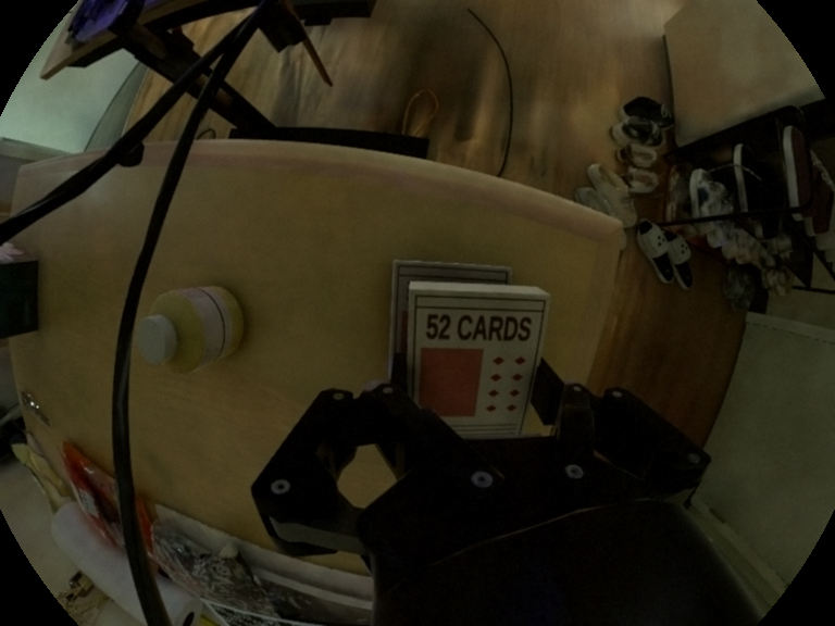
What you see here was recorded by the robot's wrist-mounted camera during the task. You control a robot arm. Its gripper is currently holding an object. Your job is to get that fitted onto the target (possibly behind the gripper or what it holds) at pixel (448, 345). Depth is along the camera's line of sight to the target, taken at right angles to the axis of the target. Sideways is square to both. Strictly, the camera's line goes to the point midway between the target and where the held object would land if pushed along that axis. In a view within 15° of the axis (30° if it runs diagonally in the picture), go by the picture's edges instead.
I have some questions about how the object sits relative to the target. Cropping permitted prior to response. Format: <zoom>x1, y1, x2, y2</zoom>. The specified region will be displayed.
<zoom>300, 120, 650, 470</zoom>
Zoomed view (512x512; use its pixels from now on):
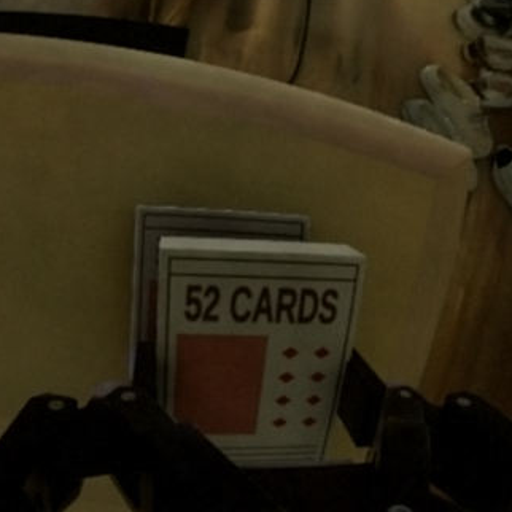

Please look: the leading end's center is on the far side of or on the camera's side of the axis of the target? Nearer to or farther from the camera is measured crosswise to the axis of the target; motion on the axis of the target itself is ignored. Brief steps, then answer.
Leading end at (246, 361), target at (217, 330)
Gap along the axis ≈ 8.7 mm
Pushed straight on, it lands at (243, 354)
Its miss has a component of 32.2 px away from the camera
Scale that way ≈ 2.51 px/mm
Offset = 32.2 / 2.51 = 12.8 mm
Answer: Far side

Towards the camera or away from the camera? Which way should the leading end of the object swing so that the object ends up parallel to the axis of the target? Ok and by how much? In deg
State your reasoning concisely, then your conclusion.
Leading end at (246, 361)
10 mm back along its center line: (250, 374)
If it were straight, that would be at (250, 370)
The difference has a component of 3.9 px away from the camera
At about 2.68 px/mm, that's 3.9 / 2.68 = 1.5 mm
Its tail end leans asin(1.5 / 10) = 9° that way, so its leading end points towards the camera
Answer: Away, 9°

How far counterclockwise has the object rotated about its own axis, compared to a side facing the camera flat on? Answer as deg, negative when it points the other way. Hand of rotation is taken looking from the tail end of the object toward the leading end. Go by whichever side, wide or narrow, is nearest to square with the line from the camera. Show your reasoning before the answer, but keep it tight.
Across its leading end, its midline runs from (156, 359) to (330, 361)
Square to the camera, that would run from (162, 389) to (329, 330)
So it's rolled about 23° clockwise
Answer: -23
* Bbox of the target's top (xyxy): [127, 204, 311, 439]
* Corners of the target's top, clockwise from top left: (135, 204), (311, 215), (287, 439), (127, 434)
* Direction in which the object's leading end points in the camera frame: [-0.01, -0.29, 0.96]
